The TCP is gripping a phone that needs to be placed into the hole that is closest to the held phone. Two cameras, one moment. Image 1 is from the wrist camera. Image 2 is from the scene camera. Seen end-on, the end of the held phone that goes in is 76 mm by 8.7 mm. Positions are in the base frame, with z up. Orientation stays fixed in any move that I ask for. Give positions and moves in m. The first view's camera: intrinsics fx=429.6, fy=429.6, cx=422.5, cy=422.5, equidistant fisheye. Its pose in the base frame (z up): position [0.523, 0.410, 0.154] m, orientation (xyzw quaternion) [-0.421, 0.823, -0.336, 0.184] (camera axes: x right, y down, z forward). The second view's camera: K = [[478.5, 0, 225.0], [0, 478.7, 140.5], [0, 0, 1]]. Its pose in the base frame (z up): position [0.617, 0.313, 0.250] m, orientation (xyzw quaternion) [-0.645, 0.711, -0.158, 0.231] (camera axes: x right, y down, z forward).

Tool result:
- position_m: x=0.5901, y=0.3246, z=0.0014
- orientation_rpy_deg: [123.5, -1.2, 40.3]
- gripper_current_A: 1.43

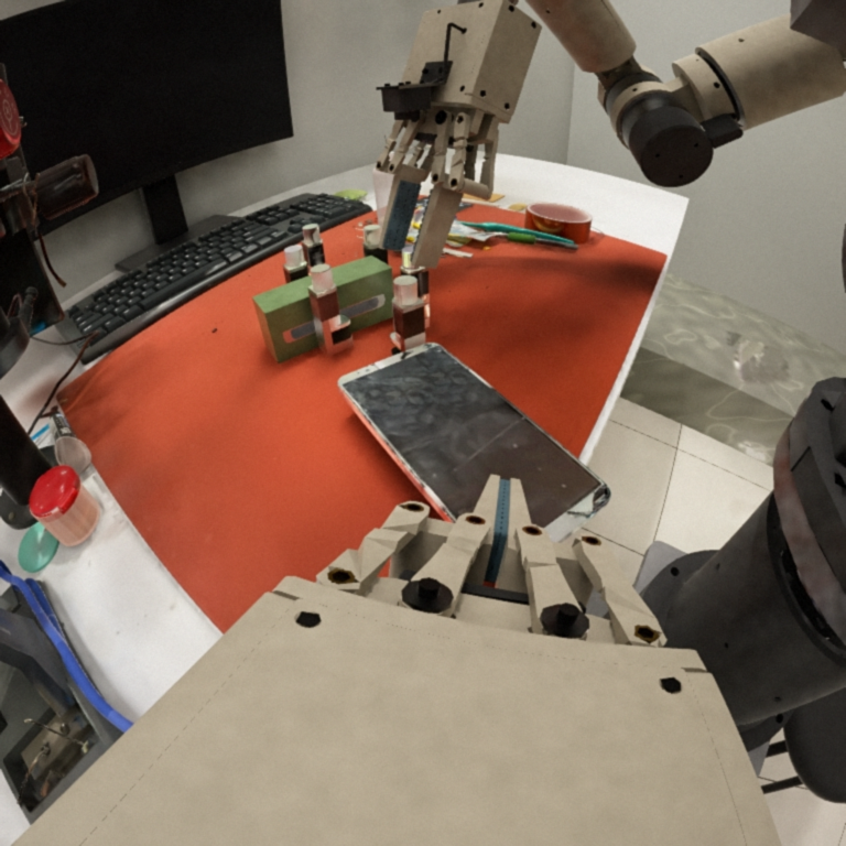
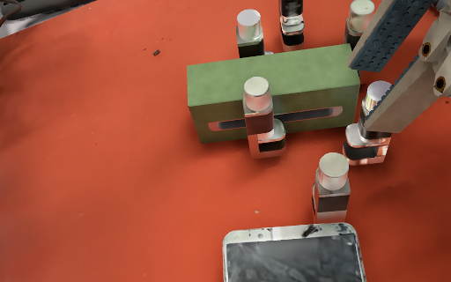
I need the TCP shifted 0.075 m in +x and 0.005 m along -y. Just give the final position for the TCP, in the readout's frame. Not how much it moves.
x=0.6651, y=0.3196, z=0.0014
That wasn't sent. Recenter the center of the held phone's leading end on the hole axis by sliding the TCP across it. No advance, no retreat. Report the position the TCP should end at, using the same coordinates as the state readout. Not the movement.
x=0.5901, y=0.3231, z=-0.0013
